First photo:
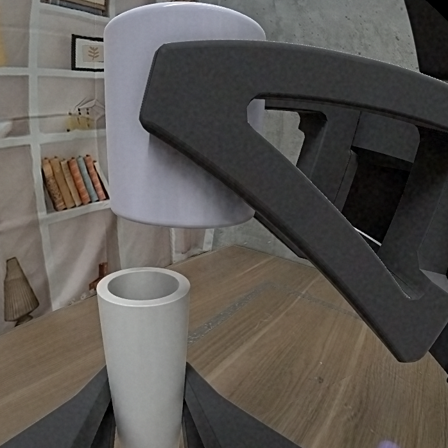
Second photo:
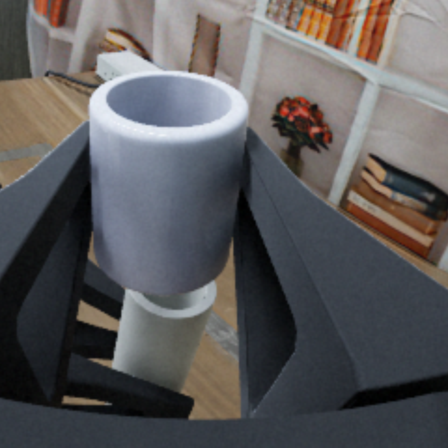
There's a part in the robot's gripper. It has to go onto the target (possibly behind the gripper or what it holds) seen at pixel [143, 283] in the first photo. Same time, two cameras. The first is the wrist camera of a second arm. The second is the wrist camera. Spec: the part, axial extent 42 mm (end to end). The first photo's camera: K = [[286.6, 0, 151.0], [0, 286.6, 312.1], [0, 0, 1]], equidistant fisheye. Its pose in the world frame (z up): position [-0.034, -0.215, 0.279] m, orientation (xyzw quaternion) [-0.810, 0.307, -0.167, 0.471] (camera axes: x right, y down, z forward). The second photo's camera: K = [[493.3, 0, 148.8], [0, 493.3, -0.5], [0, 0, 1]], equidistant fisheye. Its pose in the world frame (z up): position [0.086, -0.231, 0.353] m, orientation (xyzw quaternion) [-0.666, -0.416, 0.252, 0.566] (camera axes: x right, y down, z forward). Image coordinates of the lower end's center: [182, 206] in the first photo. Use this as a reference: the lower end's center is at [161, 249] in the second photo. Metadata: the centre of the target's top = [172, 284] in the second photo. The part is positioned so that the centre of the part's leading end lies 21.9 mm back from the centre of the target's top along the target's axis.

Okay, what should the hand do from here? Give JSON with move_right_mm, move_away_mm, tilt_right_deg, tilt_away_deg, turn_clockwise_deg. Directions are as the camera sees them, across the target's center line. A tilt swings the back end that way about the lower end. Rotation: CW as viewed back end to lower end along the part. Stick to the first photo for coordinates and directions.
{"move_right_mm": -10.1, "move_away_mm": 4.9, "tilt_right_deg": -1, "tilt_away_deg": 6, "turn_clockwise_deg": 0}
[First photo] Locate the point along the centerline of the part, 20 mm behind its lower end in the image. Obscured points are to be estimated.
[184, 121]
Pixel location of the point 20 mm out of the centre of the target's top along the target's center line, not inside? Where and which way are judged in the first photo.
[140, 211]
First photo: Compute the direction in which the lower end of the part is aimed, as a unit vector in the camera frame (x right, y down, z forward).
[0.01, 0.81, 0.59]
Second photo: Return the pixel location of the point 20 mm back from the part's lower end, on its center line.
[165, 185]
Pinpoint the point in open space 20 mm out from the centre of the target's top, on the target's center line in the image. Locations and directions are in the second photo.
[184, 234]
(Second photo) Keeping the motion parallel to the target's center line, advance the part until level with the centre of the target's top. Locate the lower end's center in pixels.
[149, 305]
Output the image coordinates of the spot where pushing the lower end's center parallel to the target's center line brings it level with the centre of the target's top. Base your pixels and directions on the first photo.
[180, 291]
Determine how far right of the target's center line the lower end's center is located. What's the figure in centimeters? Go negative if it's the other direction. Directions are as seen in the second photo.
-0.49
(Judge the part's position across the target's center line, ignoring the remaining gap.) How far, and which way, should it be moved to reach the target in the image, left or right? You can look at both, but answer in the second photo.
4.9 mm right
